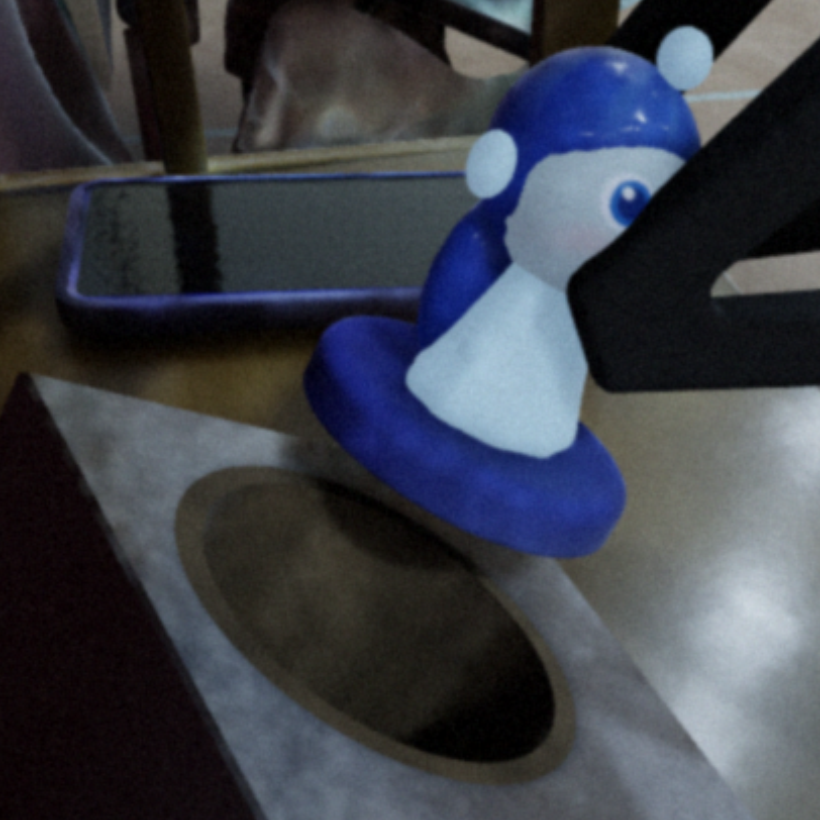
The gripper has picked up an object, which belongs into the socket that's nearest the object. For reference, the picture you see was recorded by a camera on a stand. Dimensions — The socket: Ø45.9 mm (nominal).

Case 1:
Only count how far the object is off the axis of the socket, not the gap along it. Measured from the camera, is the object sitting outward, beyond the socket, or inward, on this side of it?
Outward
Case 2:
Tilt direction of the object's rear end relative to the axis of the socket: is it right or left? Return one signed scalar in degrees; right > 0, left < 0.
-5
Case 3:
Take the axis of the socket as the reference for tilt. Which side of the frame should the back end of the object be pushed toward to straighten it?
Right
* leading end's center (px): (459,454)
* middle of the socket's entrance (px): (390,614)
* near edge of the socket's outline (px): (331,706)
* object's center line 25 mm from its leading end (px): (553,283)
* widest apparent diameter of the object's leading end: 346 px
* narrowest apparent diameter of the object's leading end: 121 px
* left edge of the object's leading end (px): (310,364)
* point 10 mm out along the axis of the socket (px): (435,548)
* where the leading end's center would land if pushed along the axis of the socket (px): (424,507)
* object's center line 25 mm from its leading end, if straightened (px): (567,292)
